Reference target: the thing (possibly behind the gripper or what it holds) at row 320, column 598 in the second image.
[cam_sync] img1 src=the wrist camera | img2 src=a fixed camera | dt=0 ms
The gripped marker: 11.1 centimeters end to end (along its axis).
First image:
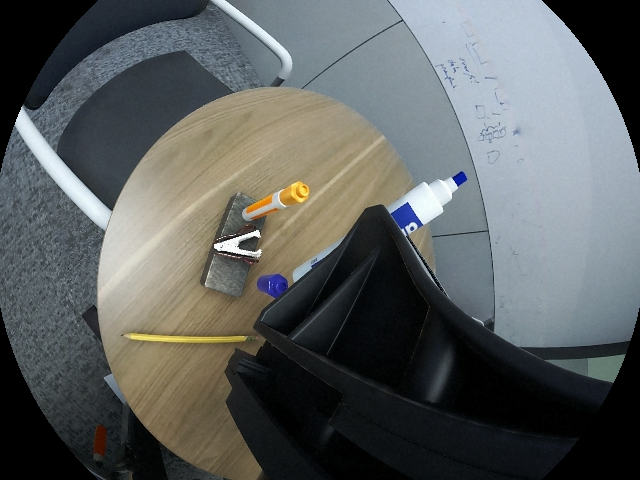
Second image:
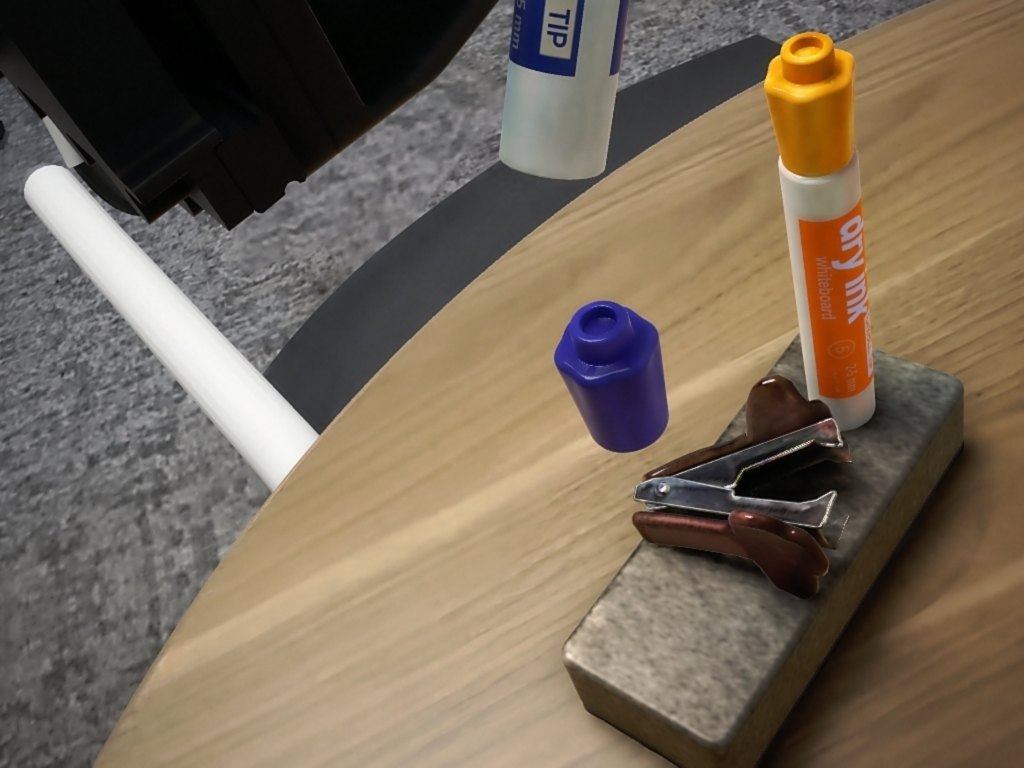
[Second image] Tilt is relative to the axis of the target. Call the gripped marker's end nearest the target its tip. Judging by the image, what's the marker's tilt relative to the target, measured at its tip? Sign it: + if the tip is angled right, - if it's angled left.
-23.3°
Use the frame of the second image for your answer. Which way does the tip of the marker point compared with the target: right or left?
Left
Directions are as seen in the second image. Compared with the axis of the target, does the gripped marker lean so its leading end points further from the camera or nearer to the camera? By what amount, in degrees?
Nearer, 18.8°
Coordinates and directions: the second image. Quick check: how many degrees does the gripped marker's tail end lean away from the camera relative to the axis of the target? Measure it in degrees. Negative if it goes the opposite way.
18.8
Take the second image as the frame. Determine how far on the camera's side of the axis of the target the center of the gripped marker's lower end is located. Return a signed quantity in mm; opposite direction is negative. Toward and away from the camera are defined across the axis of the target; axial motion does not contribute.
-8
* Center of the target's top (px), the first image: (282, 287)
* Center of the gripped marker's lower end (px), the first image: (302, 280)
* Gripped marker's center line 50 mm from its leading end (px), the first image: (367, 240)
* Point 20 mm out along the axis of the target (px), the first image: (297, 289)
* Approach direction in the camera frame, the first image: [-0.66, 0.08, 0.75]
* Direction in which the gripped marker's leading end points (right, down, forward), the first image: [-0.72, 0.51, 0.47]
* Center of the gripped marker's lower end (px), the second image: (551, 162)
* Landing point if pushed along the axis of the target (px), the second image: (591, 291)
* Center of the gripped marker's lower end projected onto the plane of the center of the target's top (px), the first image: (278, 278)
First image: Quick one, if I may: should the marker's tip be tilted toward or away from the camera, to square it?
Away
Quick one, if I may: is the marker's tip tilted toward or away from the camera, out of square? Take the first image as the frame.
Toward
